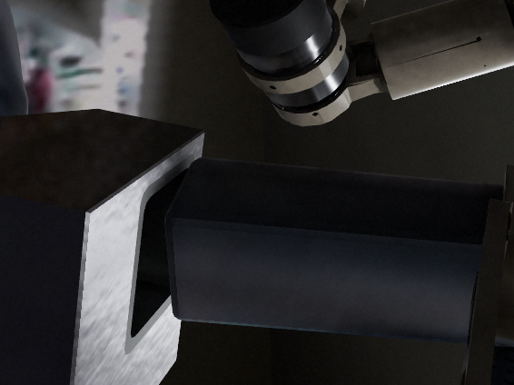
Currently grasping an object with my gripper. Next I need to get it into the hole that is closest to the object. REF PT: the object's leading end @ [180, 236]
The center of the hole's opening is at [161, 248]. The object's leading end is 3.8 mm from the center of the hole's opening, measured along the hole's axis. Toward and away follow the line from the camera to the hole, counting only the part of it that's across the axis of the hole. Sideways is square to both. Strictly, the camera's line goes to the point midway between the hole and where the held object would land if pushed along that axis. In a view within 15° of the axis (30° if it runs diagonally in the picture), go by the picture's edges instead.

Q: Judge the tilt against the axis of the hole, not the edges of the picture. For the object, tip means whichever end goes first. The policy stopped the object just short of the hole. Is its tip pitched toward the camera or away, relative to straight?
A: Its tip is pitched toward the camera.

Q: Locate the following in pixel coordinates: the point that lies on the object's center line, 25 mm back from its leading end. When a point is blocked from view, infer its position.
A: [266, 244]

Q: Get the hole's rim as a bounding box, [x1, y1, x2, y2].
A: [129, 164, 191, 343]

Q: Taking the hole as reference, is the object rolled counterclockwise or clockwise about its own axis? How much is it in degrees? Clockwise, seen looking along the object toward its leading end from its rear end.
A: 17.7° counterclockwise

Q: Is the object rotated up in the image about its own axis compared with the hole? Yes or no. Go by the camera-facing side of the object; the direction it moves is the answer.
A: No

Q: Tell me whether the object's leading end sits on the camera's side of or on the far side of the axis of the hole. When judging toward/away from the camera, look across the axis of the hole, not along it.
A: Far side

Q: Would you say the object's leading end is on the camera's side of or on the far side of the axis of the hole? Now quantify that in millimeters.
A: 1.3 mm to the far side

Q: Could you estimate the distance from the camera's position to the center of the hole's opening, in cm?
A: 21.0 cm

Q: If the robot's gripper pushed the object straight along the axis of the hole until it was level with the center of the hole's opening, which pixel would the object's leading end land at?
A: [168, 234]

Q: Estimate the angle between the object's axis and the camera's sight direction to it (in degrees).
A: 75.5
